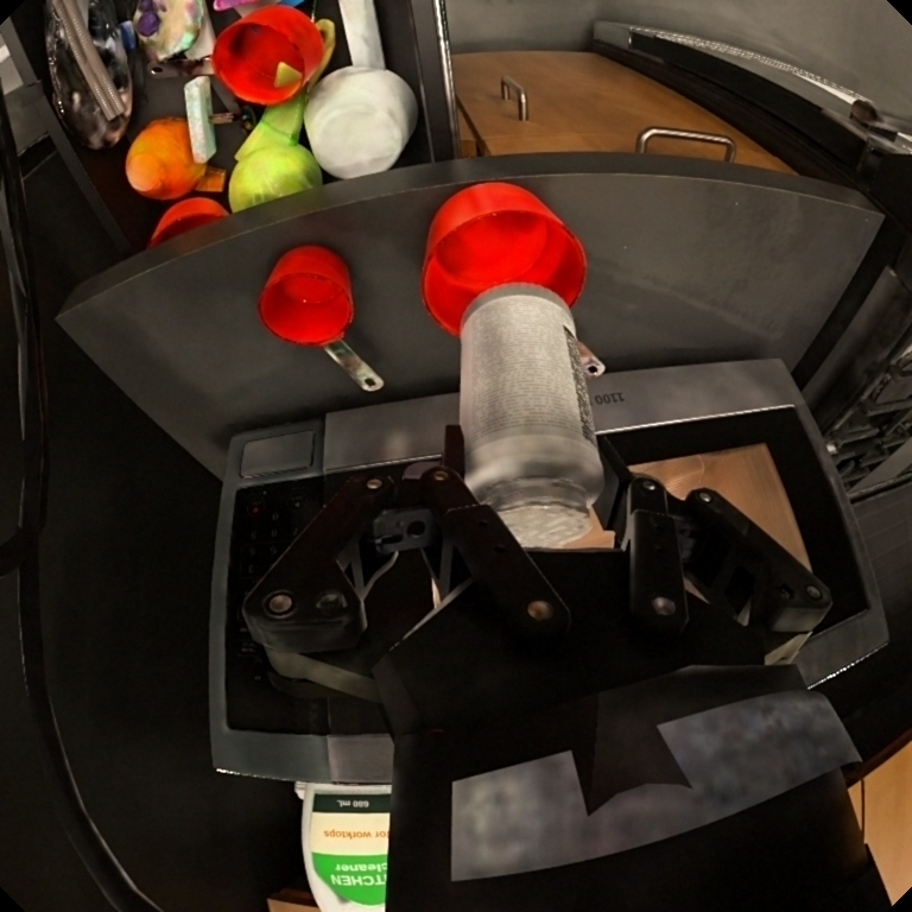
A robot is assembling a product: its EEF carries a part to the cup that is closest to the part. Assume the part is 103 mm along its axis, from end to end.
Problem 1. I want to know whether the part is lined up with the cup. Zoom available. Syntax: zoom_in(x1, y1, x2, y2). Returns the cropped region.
zoom_in(220, 120, 720, 620)
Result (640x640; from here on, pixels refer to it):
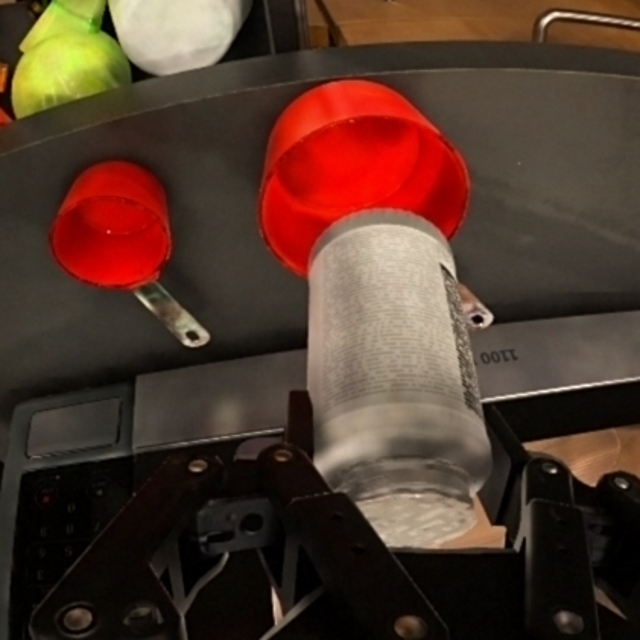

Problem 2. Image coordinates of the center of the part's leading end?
(380, 260)

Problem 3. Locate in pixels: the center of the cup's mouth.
(366, 210)

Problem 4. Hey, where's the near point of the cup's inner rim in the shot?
(338, 125)

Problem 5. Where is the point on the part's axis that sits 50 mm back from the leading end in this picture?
(390, 367)

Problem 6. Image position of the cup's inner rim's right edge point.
(466, 183)

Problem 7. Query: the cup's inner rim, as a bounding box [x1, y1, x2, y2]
[262, 119, 465, 282]

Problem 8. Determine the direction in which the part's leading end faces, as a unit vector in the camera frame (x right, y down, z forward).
[0.02, -0.86, 0.51]

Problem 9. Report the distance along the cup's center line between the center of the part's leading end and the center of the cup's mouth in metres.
0.0393 m

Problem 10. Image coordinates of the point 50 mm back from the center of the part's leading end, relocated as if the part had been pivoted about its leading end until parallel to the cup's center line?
(411, 369)

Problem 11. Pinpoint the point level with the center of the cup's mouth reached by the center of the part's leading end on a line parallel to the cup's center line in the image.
(360, 197)

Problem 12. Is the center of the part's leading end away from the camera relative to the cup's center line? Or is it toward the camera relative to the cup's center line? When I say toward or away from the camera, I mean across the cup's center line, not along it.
toward

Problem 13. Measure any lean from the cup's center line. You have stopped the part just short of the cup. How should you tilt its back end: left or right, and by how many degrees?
Right, 7°

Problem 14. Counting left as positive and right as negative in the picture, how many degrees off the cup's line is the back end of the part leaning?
7°

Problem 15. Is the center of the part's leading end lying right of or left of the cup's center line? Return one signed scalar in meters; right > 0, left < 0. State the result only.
-0.0007

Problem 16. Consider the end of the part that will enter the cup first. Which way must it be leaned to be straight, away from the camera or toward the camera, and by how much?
Toward the camera, 4°

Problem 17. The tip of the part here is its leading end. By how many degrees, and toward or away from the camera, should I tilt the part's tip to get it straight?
4 degrees, toward the camera.
